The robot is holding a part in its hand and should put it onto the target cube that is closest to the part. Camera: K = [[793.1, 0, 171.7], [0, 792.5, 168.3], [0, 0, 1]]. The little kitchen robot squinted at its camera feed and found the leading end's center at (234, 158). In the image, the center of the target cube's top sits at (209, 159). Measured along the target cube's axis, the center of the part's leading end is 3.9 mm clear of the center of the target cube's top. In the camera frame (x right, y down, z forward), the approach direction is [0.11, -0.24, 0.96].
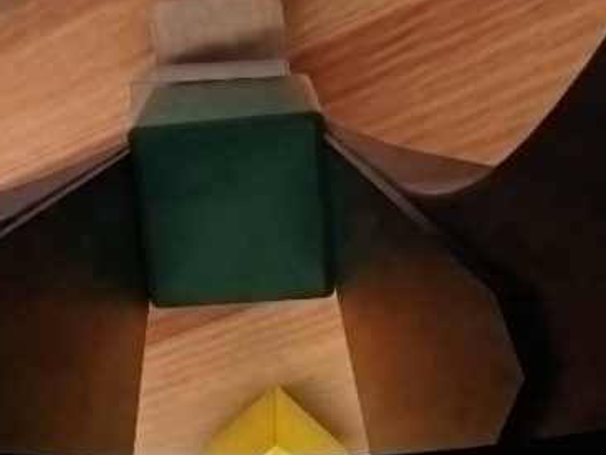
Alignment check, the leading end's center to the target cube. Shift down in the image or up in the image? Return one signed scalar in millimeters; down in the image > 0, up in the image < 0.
1.1
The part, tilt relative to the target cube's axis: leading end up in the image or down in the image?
up
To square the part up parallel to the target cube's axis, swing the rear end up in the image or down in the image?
up
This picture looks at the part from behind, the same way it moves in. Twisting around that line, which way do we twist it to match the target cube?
Clockwise.
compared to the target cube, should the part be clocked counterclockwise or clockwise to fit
clockwise
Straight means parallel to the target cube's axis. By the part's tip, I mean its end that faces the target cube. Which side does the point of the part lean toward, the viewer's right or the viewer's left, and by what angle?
The viewer's left, 1.6°
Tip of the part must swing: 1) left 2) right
2
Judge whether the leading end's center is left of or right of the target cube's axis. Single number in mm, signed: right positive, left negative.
4.9
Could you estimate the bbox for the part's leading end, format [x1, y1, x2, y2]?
[147, 71, 319, 238]
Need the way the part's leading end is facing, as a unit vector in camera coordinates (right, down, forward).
[0.08, -0.32, 0.94]
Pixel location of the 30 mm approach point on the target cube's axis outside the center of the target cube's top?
(195, 204)
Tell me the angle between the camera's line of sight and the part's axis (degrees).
18.1
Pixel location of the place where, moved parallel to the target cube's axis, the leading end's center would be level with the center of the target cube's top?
(235, 153)
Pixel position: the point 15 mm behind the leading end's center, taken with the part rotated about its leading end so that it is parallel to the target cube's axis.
(231, 179)
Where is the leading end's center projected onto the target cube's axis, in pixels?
(207, 164)
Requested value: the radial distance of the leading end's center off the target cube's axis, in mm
5.0
